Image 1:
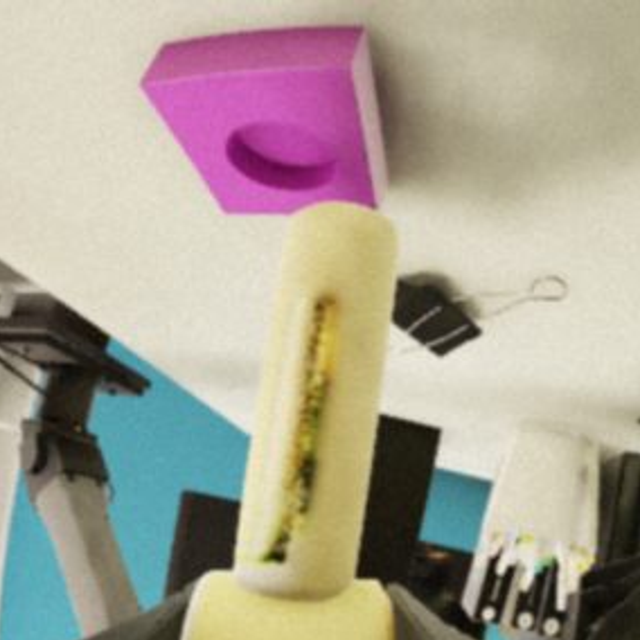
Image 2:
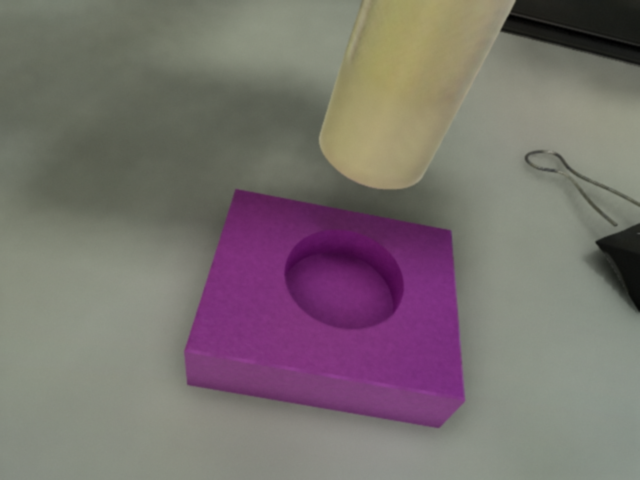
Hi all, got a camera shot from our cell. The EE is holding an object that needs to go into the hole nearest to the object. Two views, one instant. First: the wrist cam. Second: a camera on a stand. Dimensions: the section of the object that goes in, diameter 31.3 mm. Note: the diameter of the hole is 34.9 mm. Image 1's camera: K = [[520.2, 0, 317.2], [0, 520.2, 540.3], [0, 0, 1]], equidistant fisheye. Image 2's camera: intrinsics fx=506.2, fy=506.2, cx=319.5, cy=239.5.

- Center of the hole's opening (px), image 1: [281, 158]
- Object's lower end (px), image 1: [343, 224]
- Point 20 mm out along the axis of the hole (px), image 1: [264, 208]
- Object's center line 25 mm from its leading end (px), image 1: [334, 305]
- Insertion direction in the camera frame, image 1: [0.21, -0.98, -0.04]
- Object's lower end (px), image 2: [369, 159]
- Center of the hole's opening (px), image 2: [344, 275]
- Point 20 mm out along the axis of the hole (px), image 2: [360, 230]
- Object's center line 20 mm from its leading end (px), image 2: [395, 97]
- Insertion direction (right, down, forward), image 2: [-0.16, 0.63, 0.76]
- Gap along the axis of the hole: 24 mm
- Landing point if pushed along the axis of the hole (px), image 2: [352, 216]
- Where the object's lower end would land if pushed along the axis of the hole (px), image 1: [358, 162]
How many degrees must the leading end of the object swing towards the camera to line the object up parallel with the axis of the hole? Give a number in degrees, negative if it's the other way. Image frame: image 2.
-6.4
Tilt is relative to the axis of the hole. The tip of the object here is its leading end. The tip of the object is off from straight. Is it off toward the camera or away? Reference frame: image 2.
toward
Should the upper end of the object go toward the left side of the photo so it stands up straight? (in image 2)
Yes
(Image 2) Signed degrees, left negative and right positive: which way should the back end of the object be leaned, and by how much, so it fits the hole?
-4.4°
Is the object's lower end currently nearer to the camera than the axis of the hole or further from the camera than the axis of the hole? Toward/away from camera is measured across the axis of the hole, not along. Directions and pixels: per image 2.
Further
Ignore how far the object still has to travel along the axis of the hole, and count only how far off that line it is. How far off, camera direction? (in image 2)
24 mm too far from the camera.
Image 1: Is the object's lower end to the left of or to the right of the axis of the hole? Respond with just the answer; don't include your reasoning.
Right
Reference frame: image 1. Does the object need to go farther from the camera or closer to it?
Farther from the camera, by 8 mm.
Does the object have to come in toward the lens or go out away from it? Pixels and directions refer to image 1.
out
